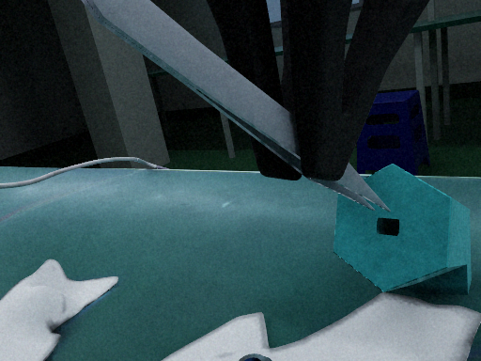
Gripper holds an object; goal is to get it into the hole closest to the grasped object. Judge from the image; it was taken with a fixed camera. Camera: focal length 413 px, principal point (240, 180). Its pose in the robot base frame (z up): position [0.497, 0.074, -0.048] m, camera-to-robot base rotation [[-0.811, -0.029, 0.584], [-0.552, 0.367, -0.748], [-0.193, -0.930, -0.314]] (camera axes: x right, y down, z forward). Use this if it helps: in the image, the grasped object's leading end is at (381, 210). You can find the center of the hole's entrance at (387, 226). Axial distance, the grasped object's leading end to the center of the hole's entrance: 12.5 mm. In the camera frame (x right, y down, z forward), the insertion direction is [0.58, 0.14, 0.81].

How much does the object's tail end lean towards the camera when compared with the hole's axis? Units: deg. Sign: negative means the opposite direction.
-3.8

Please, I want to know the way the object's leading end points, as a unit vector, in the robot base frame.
[-0.04, -0.77, -0.63]

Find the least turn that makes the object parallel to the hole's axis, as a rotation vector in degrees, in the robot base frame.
[-10, -1, 2]

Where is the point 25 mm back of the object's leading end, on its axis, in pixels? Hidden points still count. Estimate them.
(353, 188)

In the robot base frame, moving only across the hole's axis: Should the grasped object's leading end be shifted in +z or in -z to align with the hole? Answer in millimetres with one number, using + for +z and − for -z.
-4.3

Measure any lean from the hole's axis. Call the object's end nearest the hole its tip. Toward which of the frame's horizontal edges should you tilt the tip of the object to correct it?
Toward the top edge

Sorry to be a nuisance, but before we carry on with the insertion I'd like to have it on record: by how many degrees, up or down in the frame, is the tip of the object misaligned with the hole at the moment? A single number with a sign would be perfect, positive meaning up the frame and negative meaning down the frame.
-9.2°

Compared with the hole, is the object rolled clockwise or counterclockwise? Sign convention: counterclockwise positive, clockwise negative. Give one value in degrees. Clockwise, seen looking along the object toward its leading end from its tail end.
0.1

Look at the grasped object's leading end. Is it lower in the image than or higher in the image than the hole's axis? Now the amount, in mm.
5.1 mm higher

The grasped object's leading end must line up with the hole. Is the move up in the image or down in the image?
down

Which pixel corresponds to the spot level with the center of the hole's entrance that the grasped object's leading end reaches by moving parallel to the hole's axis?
(391, 213)
